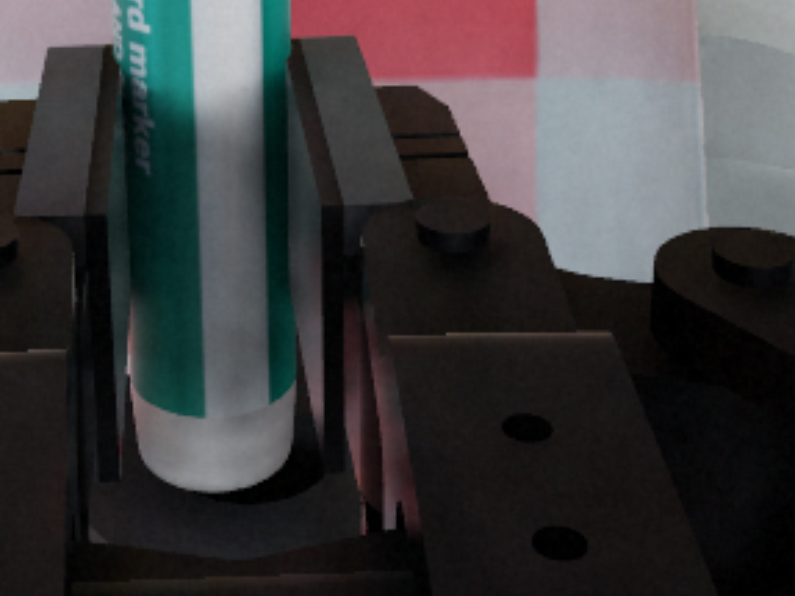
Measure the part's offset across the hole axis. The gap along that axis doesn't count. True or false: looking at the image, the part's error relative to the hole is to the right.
False

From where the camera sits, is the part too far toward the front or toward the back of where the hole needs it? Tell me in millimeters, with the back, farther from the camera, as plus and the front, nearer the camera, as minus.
-3.3 mm

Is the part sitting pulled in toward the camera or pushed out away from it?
Pulled in toward the camera, 3.3 mm.

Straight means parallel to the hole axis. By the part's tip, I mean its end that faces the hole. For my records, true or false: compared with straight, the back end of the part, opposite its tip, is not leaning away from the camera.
False

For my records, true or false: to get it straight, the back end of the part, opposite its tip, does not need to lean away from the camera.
True
